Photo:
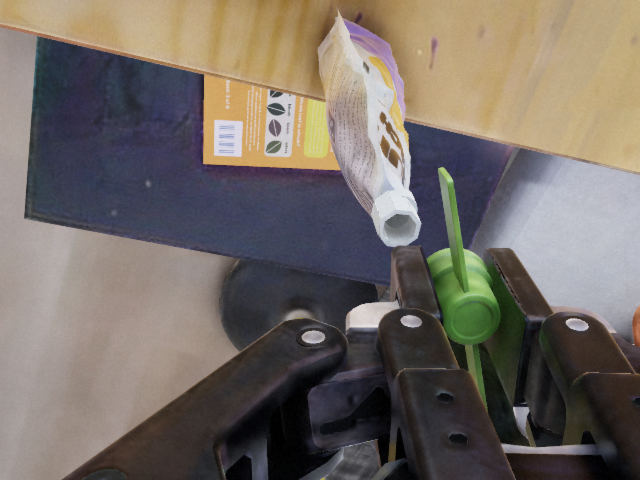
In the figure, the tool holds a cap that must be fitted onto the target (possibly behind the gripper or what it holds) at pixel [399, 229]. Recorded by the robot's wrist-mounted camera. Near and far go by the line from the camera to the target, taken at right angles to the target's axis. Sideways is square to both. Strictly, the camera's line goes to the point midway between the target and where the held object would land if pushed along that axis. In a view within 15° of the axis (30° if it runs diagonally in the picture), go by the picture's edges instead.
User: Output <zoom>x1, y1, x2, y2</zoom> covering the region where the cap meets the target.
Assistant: <zoom>340, 160, 530, 350</zoom>
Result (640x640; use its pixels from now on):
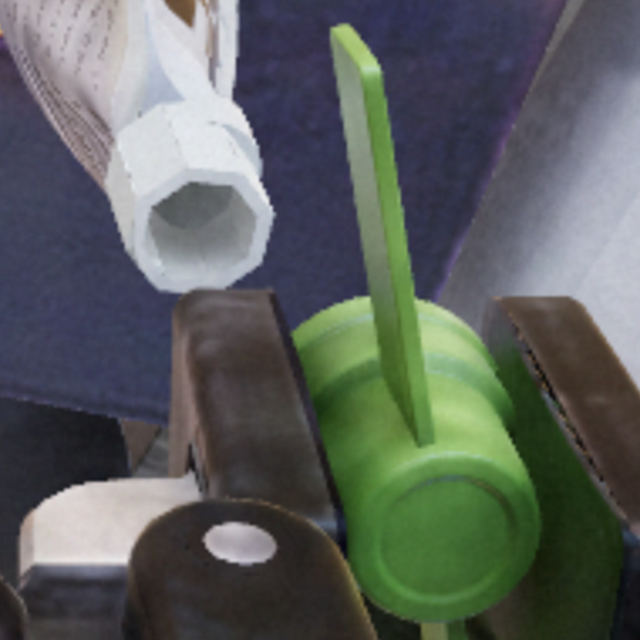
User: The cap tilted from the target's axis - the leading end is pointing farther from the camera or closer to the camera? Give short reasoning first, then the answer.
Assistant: If it were straight, the cap would be seen about 37° from end-on
It's seen about 30° from end-on
Its back end leans 37 - 30 = 7° closer to the camera, so its leading end points farther from the camera
So: farther
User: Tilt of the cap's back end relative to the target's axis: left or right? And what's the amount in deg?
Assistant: right, 3°
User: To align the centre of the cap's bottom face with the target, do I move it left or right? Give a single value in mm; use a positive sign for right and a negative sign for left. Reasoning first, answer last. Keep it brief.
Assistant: Leading end at (372, 406), target at (199, 232)
Gap along the axis ≈ 28.1 mm
Pushed straight on, it lands at (290, 221)
Its miss has a component of 88.2 px right
Scale that way ≈ 12.11 px/mm
Offset = 88.2 / 12.11 = 7.3 mm
So: -7.3
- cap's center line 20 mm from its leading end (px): (449, 542)
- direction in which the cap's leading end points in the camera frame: [-0.07, -0.39, 0.92]
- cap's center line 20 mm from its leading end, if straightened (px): (446, 575)
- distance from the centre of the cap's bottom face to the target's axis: 7.6 mm
